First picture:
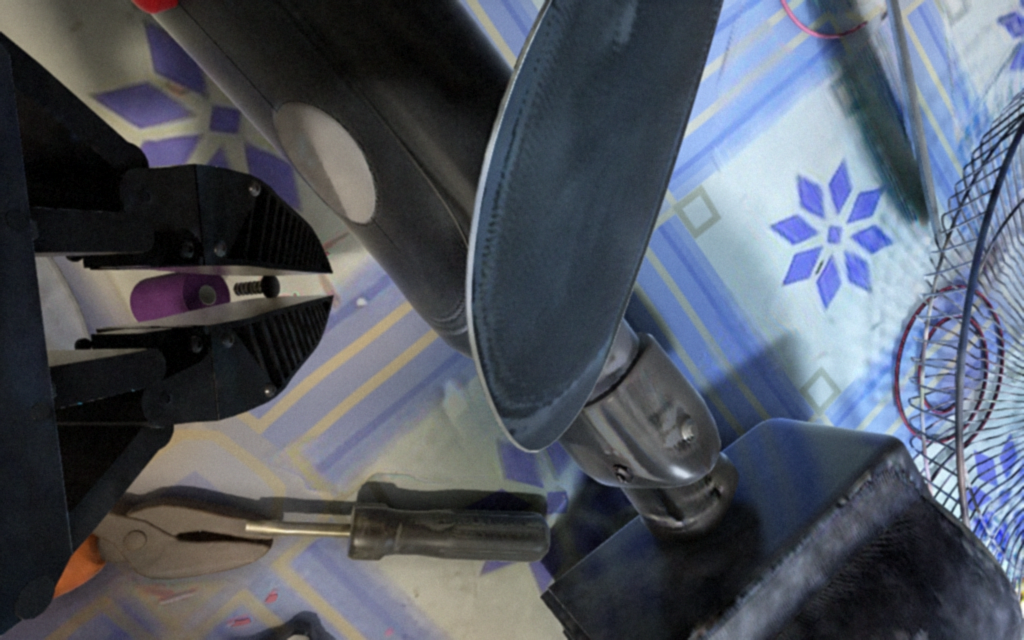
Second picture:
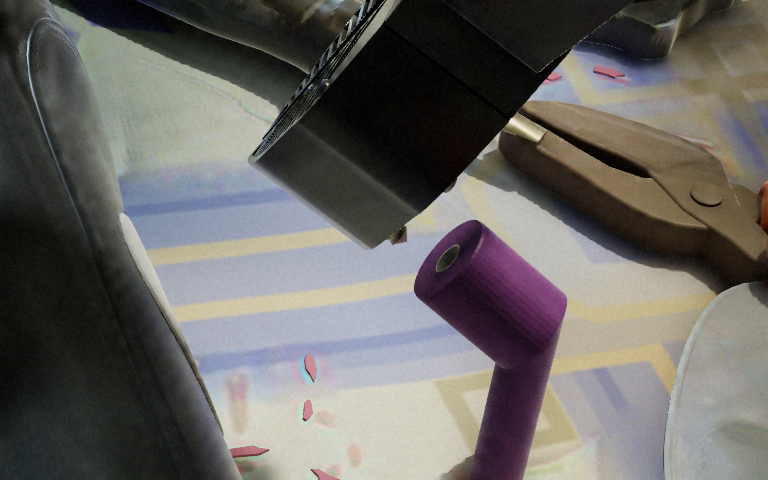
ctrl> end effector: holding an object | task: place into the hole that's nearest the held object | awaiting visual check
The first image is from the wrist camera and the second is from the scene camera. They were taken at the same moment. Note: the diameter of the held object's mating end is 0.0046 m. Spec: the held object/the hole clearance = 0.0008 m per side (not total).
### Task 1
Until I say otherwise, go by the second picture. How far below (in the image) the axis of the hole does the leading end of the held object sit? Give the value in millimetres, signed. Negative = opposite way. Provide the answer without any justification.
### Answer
2.6

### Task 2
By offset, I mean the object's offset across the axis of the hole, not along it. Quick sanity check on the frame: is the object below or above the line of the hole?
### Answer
Below

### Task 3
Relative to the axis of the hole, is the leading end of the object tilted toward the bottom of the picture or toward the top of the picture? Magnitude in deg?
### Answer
up, 3°

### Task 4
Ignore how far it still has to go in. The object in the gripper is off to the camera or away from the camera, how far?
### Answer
Away from the camera, 1.4 mm.

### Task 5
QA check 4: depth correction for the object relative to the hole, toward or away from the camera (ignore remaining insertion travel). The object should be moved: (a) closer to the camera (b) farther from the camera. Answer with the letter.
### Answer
a

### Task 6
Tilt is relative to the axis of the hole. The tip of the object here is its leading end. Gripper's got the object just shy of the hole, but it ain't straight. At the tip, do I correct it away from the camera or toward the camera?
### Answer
Away
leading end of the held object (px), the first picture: [233, 289]
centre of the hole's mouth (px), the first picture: [207, 295]
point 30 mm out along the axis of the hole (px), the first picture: [279, 282]
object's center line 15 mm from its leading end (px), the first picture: [272, 286]
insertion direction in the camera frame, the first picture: [-0.94, 0.13, 0.32]
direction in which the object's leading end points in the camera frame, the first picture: [-0.98, 0.07, 0.20]
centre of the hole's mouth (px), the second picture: [447, 258]
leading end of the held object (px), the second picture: [407, 241]
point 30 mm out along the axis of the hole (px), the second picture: [334, 162]
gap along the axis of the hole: 8.1 mm
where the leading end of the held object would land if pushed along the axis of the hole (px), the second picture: [437, 266]
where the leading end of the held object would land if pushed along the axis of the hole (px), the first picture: [214, 293]
